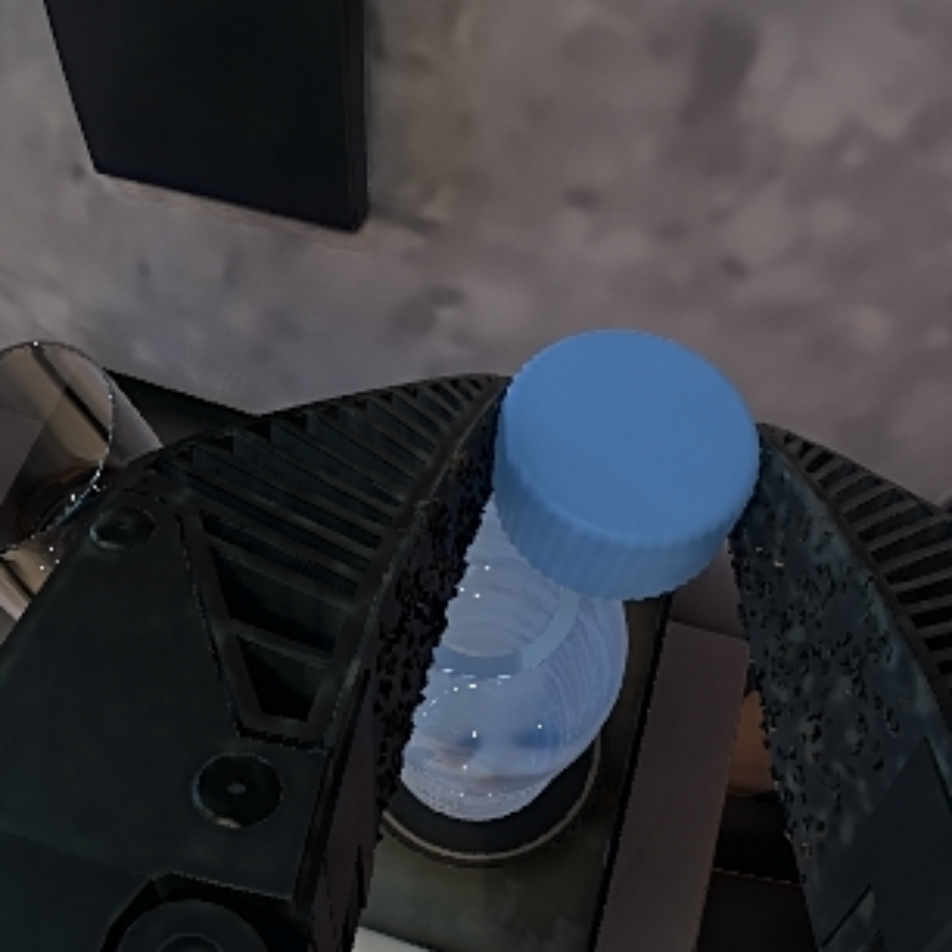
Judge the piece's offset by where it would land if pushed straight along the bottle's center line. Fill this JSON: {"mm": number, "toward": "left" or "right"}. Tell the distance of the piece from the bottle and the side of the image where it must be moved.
{"mm": 14.8, "toward": "left"}

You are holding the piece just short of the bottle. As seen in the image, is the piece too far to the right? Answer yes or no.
Yes

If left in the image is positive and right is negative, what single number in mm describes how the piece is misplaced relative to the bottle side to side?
-14.8 mm

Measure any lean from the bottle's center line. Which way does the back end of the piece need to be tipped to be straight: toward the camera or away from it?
The back end needs to be tipped toward the camera.

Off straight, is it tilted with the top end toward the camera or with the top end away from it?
Top away

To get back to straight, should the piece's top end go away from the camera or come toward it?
Toward
